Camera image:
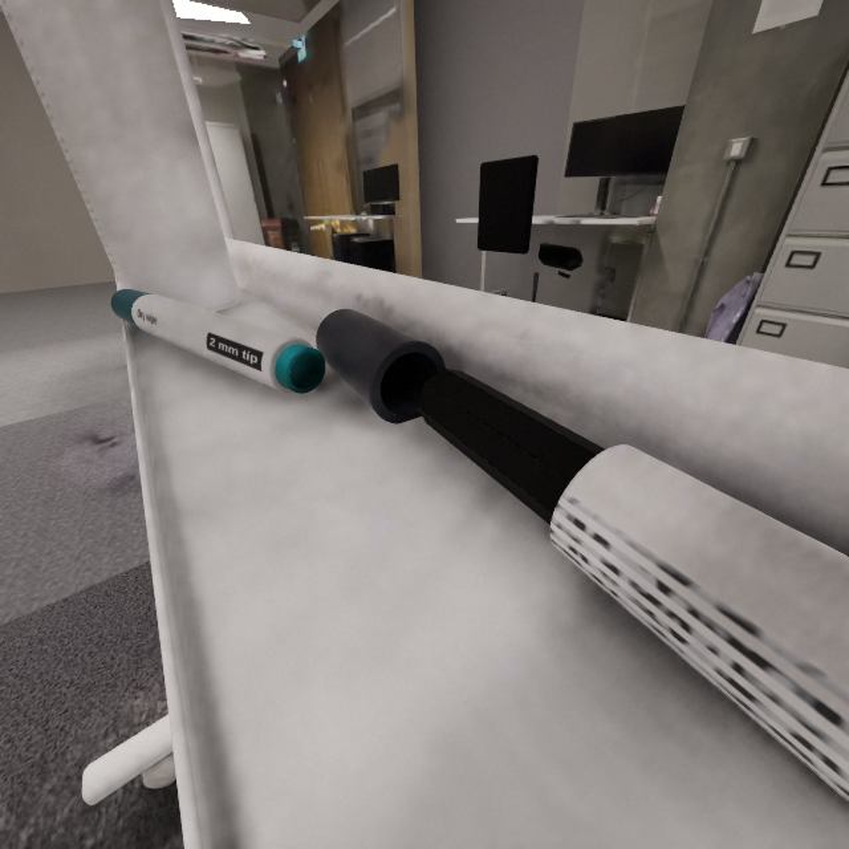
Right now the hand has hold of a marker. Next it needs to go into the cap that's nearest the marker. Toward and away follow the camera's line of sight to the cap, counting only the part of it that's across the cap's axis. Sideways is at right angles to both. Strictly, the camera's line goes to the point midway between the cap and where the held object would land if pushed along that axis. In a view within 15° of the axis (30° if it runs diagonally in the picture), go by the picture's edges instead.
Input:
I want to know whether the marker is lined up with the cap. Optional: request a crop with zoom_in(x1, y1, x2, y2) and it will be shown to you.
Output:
zoom_in(290, 300, 590, 600)
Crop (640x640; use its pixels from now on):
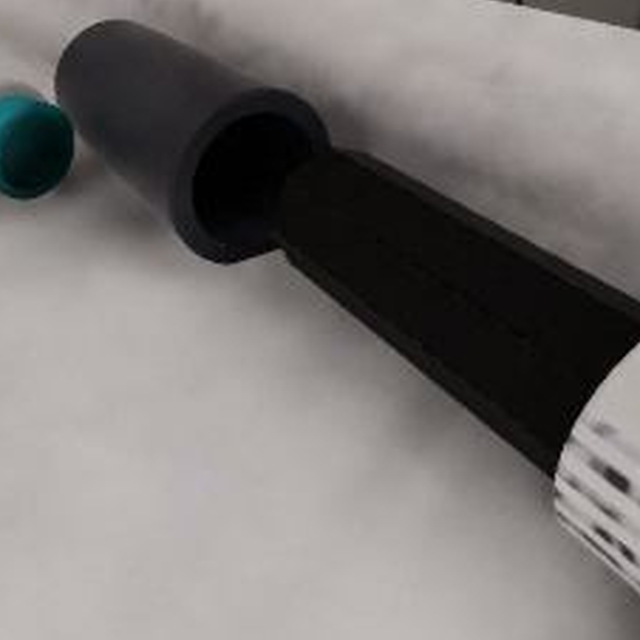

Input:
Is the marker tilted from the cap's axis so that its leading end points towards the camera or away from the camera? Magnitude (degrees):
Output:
Away, 0.9°

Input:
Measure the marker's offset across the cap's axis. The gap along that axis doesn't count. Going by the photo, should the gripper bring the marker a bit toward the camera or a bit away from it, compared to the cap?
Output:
A bit toward the camera, 4.2 mm.

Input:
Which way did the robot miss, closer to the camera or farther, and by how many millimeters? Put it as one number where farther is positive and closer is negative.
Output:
+4.2 mm
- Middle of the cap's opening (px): (254, 180)
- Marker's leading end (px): (327, 208)
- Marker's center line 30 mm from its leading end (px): (549, 358)
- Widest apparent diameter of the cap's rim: 142 px
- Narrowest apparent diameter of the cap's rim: 114 px
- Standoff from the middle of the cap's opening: 7.4 mm
